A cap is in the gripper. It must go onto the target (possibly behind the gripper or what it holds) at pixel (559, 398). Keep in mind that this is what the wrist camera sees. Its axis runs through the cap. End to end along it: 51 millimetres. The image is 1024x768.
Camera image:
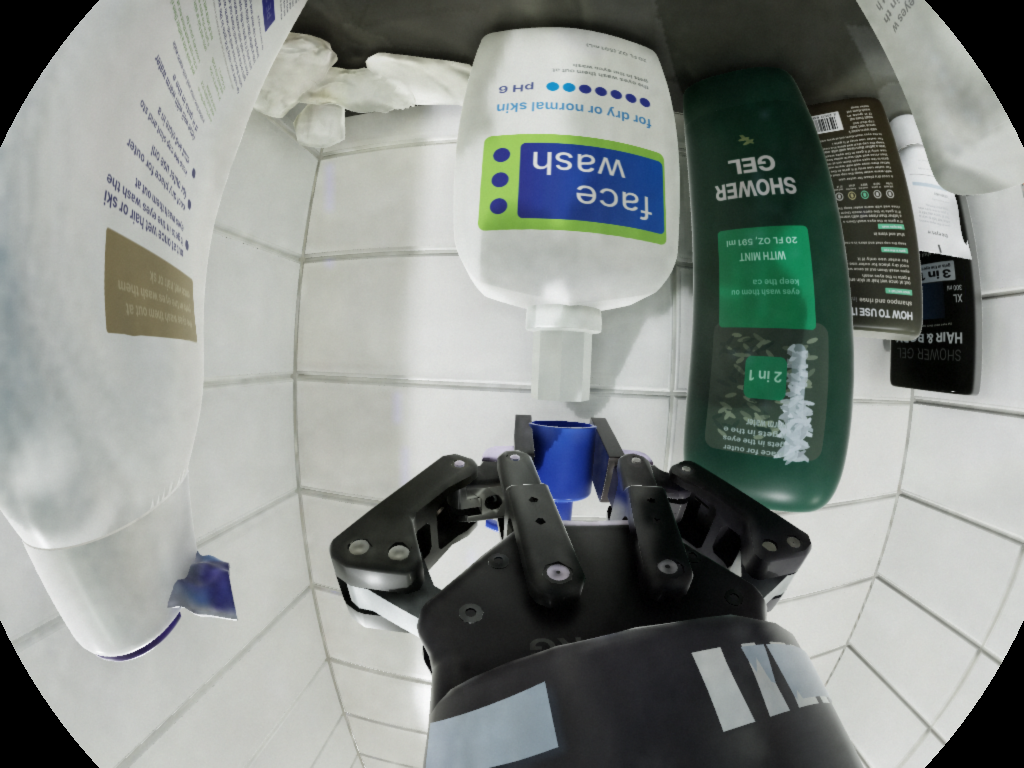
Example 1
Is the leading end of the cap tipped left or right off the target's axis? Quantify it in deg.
0.0°

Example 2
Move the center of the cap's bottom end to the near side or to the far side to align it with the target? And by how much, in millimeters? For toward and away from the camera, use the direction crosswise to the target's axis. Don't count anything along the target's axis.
Can't tell exactly from this view: probably between 18.0 mm to the near side and 3.0 mm to the far side. I'd look again from closer, or from another side.

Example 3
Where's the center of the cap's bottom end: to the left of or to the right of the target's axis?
Right

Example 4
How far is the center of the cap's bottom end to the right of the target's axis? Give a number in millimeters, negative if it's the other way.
1.7

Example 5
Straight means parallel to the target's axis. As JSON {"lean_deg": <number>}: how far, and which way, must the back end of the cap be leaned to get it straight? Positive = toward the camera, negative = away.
{"lean_deg": -2.9}

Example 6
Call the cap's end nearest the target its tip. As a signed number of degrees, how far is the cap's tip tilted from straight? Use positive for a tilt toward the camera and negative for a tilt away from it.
-2.9°

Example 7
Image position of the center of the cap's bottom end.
(562, 423)

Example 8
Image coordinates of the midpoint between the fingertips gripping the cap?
(558, 436)

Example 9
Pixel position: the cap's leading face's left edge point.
(527, 421)

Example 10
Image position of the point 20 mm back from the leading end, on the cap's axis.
(559, 469)

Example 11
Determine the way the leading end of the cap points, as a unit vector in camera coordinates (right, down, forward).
[0.05, -1.00, 0.00]

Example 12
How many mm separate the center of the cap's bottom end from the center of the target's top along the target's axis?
10.8 mm

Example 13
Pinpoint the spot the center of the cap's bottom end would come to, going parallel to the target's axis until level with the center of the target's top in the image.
(563, 398)
